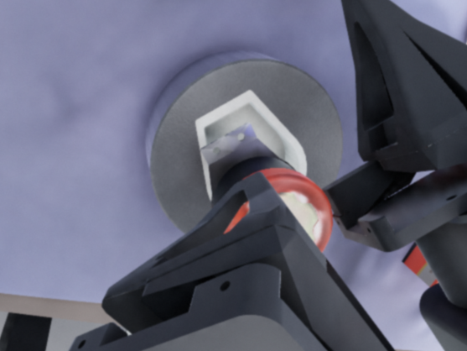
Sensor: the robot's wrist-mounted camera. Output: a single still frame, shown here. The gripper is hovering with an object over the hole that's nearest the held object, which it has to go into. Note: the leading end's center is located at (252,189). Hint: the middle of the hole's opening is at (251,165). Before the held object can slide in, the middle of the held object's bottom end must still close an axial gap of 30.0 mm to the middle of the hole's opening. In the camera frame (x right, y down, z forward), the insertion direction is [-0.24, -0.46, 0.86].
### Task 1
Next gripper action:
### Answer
Swing the object's tail end 3 degrees to the right and 5 degrees toward the bottom of the picture, pivoting on its leading end. Move the object 9.2 mm to the right. Then push it straight in.
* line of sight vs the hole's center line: 28 degrees
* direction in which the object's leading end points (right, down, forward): [-0.18, -0.38, 0.91]
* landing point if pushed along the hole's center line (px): (237,168)
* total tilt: 6 degrees
